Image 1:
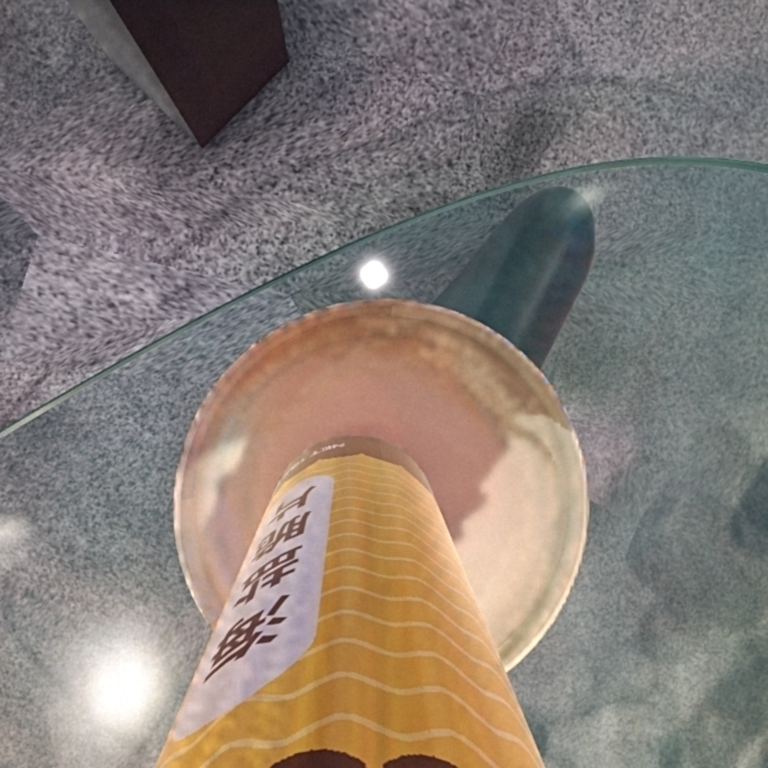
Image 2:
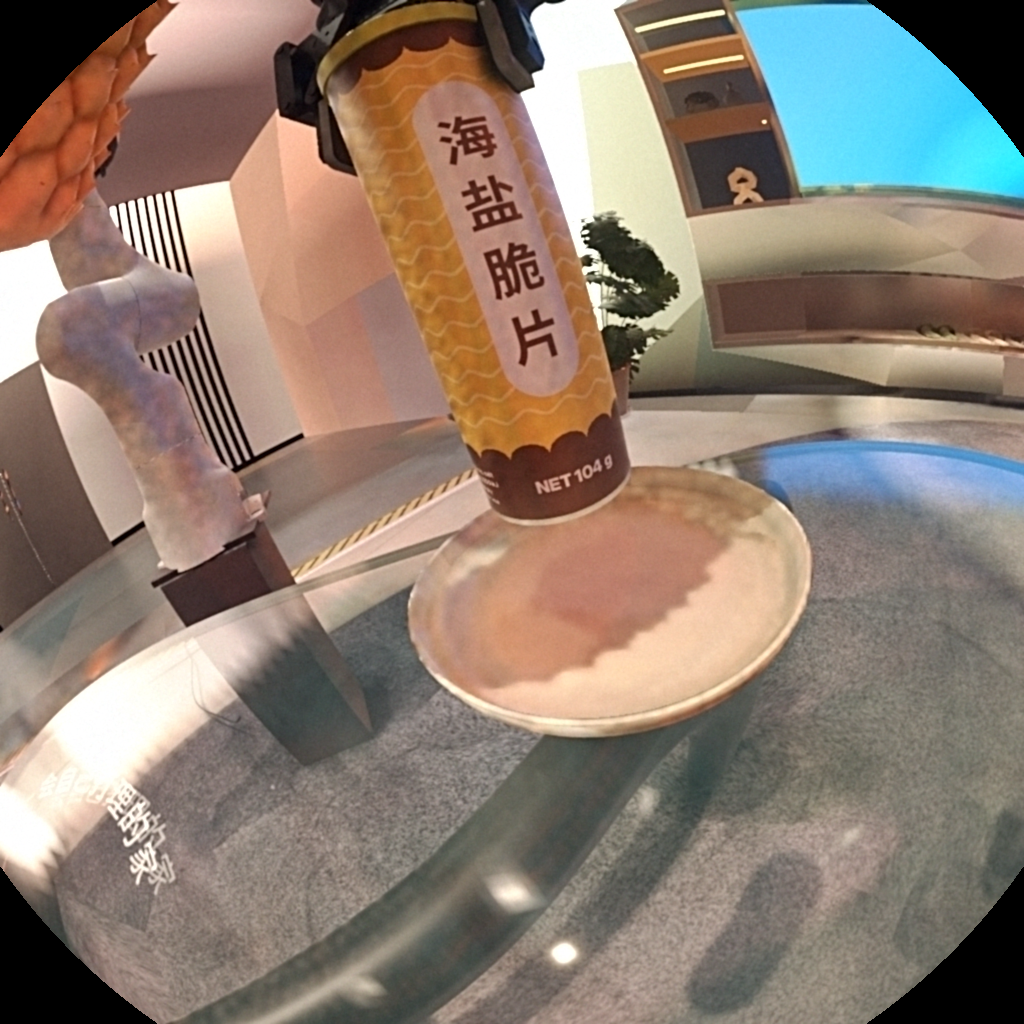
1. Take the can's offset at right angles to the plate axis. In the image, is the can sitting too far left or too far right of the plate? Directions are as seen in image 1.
Left
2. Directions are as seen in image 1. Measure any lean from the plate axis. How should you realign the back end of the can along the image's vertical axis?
Tilt it up
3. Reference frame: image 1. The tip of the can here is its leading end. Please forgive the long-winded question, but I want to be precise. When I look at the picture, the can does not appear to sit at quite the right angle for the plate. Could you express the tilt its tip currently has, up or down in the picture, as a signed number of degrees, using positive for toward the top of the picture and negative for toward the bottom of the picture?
+7.8°
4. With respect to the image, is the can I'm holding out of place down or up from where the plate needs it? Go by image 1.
up
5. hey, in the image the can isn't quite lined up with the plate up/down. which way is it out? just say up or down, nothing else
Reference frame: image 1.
up
